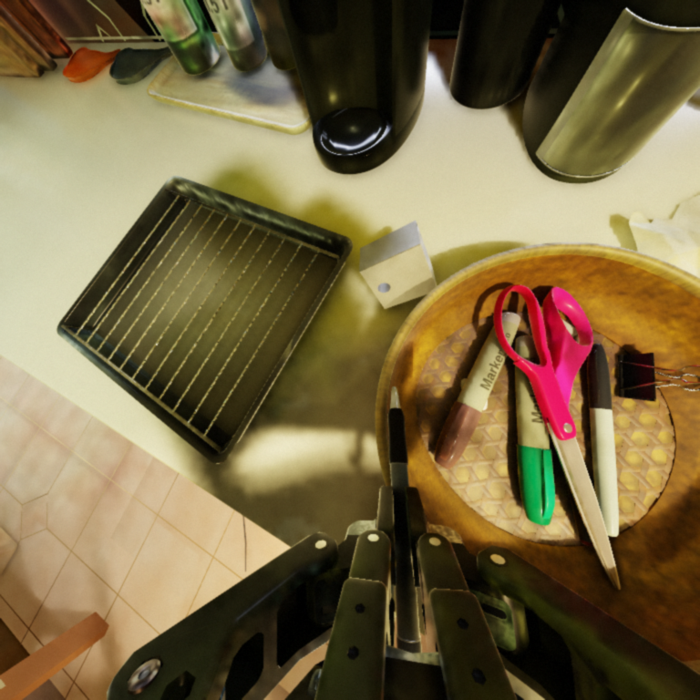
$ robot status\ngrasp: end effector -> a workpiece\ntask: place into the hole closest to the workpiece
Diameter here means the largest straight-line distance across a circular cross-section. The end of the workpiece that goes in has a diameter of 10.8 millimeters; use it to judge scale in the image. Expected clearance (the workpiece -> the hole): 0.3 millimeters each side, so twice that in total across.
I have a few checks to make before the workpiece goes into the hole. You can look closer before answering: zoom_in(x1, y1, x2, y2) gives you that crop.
zoom_in(270, 170, 530, 430)
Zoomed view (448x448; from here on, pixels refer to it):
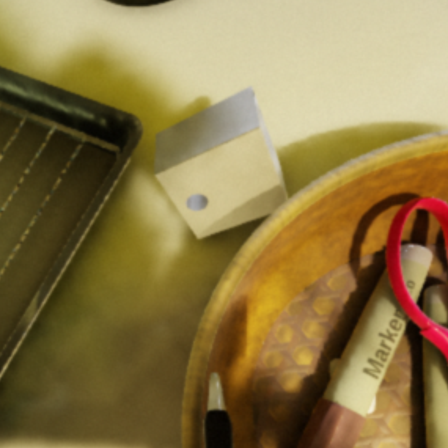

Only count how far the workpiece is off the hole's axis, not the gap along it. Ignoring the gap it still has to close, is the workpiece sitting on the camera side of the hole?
No

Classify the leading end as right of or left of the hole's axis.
Right

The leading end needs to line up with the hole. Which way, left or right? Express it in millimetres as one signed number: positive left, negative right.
3

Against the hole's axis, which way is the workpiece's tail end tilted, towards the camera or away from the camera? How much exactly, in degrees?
1° away
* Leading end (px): (214, 373)
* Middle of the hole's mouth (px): (197, 202)
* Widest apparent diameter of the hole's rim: 22 px
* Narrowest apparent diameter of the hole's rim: 17 px
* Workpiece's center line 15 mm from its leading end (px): (216, 410)
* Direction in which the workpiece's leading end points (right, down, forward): [0.04, -0.85, 0.53]
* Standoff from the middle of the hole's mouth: 93 mm
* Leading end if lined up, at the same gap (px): (205, 368)
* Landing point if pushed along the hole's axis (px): (204, 209)
